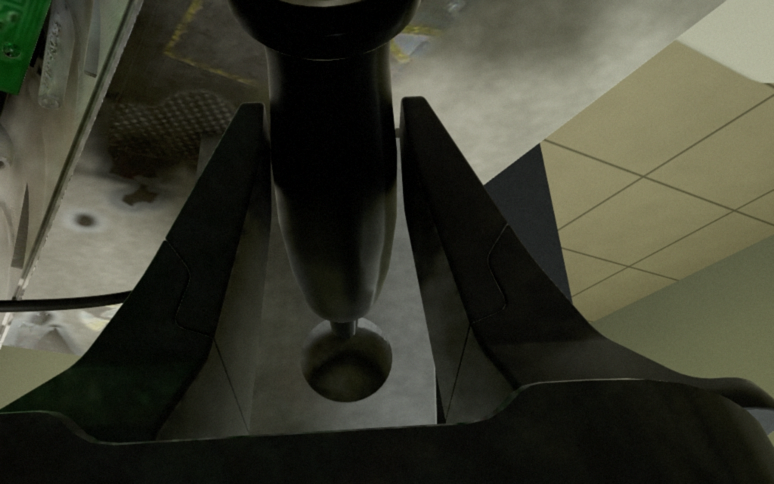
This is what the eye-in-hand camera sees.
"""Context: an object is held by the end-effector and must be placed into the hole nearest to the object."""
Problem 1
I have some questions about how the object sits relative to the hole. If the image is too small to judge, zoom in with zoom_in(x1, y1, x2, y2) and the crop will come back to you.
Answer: zoom_in(170, 140, 490, 460)
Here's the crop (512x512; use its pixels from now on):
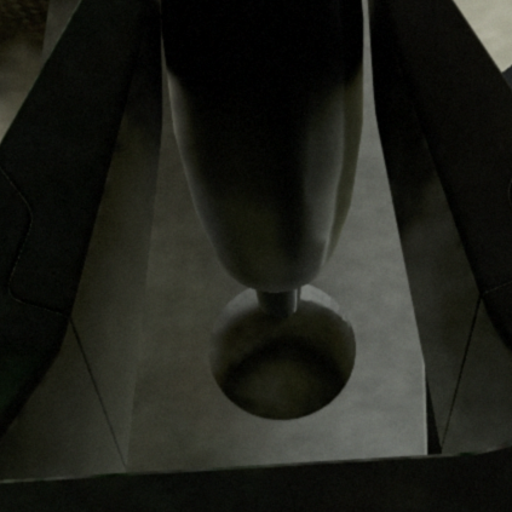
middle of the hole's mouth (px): [282, 348]
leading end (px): [279, 298]
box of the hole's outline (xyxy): [209, 280, 355, 420]
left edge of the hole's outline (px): [208, 351]
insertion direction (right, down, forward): [-0.03, 0.47, 0.88]
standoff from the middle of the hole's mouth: 19 mm
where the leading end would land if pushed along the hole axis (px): [280, 337]
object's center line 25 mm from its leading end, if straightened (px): [276, 236]

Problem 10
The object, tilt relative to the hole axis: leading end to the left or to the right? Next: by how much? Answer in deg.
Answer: 0 degrees

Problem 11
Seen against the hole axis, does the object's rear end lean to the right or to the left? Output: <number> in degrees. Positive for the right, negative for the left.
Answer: 0

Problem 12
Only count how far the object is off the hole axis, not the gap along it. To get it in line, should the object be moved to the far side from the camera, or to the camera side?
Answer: To the camera side, 2 mm.

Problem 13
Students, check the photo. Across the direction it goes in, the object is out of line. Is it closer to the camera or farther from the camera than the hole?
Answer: Farther
